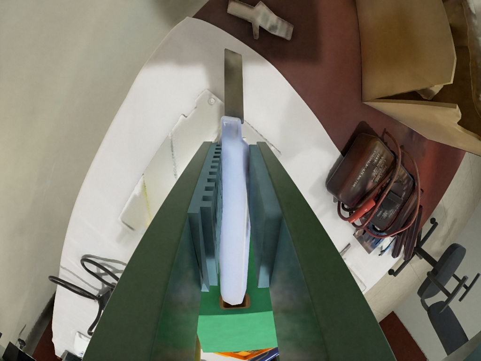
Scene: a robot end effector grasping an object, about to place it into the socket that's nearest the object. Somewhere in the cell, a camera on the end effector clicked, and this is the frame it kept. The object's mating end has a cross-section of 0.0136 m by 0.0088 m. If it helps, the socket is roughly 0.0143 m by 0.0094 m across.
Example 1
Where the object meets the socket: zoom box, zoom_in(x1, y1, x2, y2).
zoom_in(170, 220, 290, 340)
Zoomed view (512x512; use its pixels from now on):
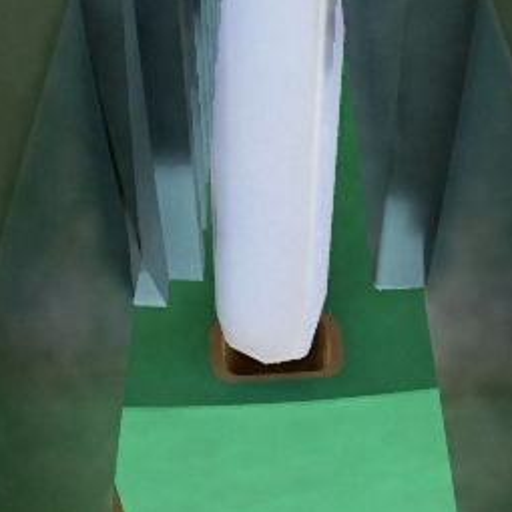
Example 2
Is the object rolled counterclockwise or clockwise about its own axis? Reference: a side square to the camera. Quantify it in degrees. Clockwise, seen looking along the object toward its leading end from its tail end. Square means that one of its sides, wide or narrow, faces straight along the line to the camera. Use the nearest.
Clockwise, 4.8°
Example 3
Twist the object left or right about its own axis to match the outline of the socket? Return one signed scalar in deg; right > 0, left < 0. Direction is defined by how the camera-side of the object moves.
9.5
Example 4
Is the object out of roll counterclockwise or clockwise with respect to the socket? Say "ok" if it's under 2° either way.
Clockwise
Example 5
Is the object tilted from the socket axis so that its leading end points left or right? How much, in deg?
Left, 0.9°
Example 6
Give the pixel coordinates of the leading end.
(274, 346)
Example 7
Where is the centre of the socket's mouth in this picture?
(276, 346)
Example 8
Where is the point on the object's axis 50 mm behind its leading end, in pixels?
(278, 29)
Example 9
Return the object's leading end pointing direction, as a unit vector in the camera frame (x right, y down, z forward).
[-0.03, 0.95, 0.31]
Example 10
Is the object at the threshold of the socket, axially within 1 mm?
Yes
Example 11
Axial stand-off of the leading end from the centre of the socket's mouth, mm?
1 mm
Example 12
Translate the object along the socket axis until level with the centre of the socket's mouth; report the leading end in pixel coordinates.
(274, 349)
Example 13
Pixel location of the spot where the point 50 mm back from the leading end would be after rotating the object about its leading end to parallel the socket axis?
(270, 34)
